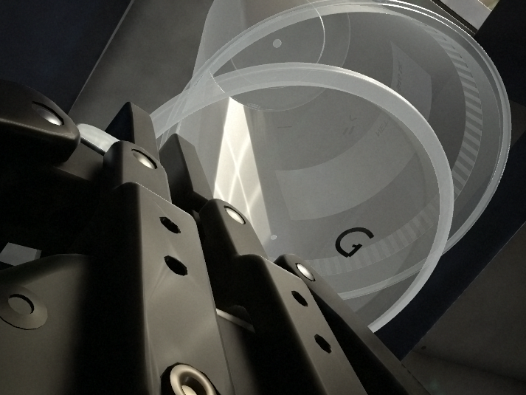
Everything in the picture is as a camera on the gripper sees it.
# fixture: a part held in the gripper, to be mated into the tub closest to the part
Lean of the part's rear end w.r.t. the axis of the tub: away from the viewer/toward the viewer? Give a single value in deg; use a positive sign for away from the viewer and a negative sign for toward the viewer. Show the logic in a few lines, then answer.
Leading end at (273, 236)
10 mm back along its center line: (279, 255)
If it were straight, that would be at (277, 257)
The difference has a component of 1.2 px toward the viewer
At about 2.34 px/mm, that's 1.2 / 2.34 = 0.5 mm
Its rear end leans asin(0.5 / 10) = 3° that way, so its leading end points away from the viewer
Final answer: -3
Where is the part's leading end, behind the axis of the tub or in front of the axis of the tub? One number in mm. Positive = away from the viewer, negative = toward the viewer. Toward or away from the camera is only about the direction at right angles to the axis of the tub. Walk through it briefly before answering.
Leading end at (273, 236), tub at (334, 183)
Gap along the axis ≈ 11.4 mm
Pushed straight in, it lands at (268, 215)
Its miss has a component of 11.2 px away from the viewer
Scale that way ≈ 2.31 px/mm
Offset = 11.2 / 2.31 = 4.8 mm
Final answer: +4.8
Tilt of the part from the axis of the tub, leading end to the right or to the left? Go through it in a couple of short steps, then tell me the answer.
Leading end at (273, 236)
10 mm back along its center line: (279, 255)
If it were straight, that would be at (277, 257)
The difference has a component of 2.6 px to the right
At about 3.19 px/mm, that's 2.6 / 3.19 = 0.8 mm
Its rear end leans asin(0.8 / 10) = 5° that way, so its leading end points to the left
Final answer: Left
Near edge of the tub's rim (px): (293, 22)
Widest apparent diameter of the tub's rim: 342 px
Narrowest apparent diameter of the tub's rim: 269 px
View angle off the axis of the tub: 38°
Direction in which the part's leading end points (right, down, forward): [-0.15, -0.54, 0.83]
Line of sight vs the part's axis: 38°
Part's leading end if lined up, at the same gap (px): (342, 203)
